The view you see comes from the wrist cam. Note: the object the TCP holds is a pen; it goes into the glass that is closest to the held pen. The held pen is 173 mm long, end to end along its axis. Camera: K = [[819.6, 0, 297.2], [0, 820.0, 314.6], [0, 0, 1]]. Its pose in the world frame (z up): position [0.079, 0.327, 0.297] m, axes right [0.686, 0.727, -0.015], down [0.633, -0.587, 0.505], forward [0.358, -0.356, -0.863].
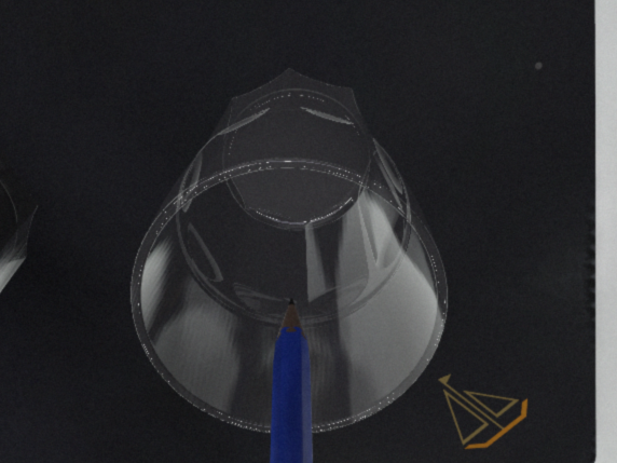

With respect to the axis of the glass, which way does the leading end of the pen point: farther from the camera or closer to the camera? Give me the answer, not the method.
closer
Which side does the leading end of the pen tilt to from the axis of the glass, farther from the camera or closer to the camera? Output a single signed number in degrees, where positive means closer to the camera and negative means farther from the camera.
6
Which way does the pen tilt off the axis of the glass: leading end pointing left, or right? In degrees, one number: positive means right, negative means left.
-1
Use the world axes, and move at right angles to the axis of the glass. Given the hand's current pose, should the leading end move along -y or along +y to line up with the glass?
-y
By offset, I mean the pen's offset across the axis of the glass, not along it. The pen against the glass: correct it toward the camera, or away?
away
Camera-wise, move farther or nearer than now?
Farther
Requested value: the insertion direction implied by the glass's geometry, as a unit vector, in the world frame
[0.00, 0.00, -1.00]
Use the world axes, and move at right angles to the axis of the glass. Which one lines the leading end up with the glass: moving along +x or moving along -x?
+x
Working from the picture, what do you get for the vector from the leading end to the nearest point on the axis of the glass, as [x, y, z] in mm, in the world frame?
[3.6, -4.5, 0.0]
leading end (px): [291, 298]
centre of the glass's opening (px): [288, 310]
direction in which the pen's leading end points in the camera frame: [0.00, -0.60, 0.80]
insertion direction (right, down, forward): [0.02, -0.50, 0.86]
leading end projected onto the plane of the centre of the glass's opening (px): [292, 290]
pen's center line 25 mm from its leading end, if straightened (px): [289, 356]
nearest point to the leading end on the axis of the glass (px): [288, 319]
